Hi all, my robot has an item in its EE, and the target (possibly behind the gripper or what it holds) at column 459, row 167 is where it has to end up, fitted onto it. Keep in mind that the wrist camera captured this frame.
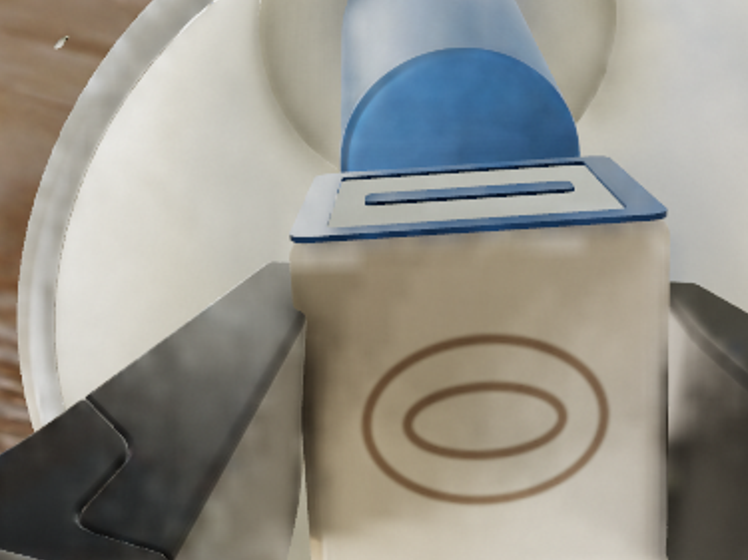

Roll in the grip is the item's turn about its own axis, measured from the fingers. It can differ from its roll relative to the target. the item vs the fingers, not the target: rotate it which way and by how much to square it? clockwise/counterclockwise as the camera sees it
clockwise, 6°

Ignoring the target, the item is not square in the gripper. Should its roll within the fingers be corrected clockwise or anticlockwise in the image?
Clockwise

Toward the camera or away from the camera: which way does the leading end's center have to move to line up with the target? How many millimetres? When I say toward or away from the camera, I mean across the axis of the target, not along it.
toward, 3.9 mm

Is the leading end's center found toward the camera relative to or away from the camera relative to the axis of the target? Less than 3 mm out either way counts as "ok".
away

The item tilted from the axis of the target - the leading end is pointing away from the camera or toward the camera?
away

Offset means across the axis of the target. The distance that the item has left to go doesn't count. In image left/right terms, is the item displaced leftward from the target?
Yes

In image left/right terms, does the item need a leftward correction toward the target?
No
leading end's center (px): (465, 309)
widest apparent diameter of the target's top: 242 px
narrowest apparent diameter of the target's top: 222 px
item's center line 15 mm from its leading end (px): (479, 364)
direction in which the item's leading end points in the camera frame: [0.02, -0.24, 0.97]
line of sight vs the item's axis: 20°
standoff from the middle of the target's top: 28.0 mm
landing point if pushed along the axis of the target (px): (444, 200)
